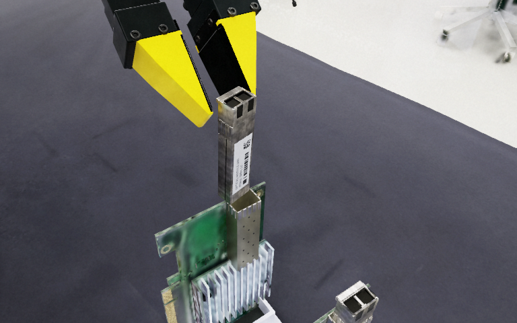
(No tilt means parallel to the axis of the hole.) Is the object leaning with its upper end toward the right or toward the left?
Its upper end is leaning toward the right.
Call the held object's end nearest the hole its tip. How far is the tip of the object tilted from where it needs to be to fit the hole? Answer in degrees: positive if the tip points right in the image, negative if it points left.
-2°
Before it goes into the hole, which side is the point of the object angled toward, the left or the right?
It's angled toward the left.
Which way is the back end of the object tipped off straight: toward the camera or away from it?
The back end is tipped toward the camera.
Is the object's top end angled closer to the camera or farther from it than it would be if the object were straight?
It's angled closer to the camera.
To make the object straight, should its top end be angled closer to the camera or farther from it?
It should be angled farther from the camera.
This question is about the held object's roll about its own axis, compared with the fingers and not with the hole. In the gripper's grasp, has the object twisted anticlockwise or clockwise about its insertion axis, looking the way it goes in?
Anticlockwise
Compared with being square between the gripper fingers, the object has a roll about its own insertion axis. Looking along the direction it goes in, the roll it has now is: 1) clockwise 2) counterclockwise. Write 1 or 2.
2
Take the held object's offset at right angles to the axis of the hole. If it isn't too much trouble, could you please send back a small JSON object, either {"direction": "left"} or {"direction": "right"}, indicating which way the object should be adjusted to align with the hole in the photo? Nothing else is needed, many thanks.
{"direction": "right"}
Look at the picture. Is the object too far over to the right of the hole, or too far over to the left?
left
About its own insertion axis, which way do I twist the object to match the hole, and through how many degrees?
Clockwise, through 12 degrees.
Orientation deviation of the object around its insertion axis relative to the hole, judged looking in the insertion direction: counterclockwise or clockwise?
counterclockwise
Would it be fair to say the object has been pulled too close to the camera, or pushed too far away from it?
pulled
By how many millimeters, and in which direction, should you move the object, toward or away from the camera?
1.5 mm away from the camera
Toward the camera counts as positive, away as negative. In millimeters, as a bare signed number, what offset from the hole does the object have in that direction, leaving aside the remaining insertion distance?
1.5
